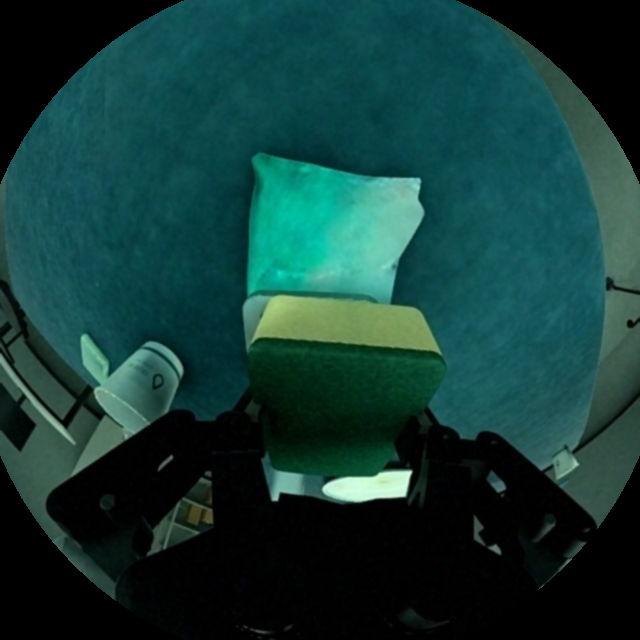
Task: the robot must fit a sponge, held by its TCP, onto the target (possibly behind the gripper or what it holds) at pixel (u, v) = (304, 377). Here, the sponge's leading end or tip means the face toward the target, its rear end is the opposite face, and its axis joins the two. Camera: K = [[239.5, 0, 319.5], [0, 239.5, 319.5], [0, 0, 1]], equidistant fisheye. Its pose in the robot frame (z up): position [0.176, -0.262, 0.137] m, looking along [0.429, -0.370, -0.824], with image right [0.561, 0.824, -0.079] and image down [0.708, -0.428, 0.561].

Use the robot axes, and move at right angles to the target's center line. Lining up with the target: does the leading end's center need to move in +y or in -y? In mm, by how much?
-y, 17 mm
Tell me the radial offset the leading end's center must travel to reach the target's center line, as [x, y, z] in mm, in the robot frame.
[-6.7, -16.8, 0.0]
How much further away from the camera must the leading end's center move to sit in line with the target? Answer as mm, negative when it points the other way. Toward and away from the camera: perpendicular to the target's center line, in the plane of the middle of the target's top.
+5
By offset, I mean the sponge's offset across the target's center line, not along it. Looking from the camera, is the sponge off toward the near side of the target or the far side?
Near side
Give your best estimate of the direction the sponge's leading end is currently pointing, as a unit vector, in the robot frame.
[0.00, -0.01, -1.00]
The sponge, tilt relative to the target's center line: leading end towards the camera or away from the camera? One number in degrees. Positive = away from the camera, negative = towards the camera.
0
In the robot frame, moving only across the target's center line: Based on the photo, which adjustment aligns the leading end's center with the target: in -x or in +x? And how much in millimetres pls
-x, 7 mm
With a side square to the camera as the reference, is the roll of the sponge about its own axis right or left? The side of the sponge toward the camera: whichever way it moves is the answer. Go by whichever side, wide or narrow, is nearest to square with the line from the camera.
Right
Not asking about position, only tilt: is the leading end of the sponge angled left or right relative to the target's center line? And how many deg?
Left, 1 degree
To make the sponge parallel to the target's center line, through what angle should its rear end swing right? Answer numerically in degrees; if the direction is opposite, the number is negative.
-1
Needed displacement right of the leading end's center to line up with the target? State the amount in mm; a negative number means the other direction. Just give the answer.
-17
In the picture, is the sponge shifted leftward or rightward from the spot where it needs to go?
It's shifted rightward.
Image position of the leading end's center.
(335, 387)
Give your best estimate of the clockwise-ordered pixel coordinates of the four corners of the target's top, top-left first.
(232, 290), (385, 303), (351, 427), (257, 417)
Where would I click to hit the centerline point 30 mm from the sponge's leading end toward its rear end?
(333, 437)
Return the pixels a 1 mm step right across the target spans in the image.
1.8
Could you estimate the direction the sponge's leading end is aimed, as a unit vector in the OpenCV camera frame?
[0.07, -0.56, 0.83]
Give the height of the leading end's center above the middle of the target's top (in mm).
9 mm
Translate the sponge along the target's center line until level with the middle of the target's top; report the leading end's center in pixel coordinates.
(336, 374)
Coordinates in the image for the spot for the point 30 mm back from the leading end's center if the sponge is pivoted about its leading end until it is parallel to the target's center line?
(333, 437)
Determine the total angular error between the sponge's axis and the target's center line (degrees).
1 degree
